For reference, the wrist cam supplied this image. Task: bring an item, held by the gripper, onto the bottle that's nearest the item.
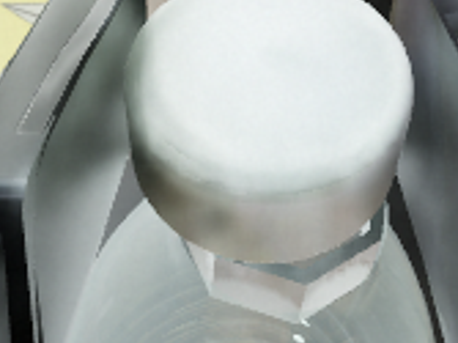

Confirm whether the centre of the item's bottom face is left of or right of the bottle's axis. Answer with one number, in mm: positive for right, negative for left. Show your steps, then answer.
Leading end at (265, 129), bottle at (286, 169)
Gap along the axis ≈ 3.4 mm
Pushed straight on, it lands at (262, 148)
Its miss has a component of 27.5 px left
Scale that way ≈ 8.79 px/mm
Offset = 27.5 / 8.79 = 3.1 mm
Answer: -3.1
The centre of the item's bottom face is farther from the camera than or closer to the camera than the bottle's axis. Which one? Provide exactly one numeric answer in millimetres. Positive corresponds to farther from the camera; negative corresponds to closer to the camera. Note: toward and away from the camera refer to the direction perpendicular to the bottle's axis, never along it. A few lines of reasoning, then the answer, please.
Leading end at (265, 129), bottle at (286, 169)
Gap along the axis ≈ 3.4 mm
Pushed straight on, it lands at (262, 148)
Its miss has a component of 16.2 px farther from the camera
Scale that way ≈ 7.73 px/mm
Offset = 16.2 / 7.73 = 2.1 mm
Answer: 2.1
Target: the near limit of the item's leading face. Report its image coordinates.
(239, 263)
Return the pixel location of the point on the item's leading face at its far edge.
(283, 35)
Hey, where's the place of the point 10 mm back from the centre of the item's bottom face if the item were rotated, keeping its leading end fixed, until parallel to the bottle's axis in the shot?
(275, 68)
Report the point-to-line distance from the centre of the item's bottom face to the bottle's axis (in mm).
3.8 mm
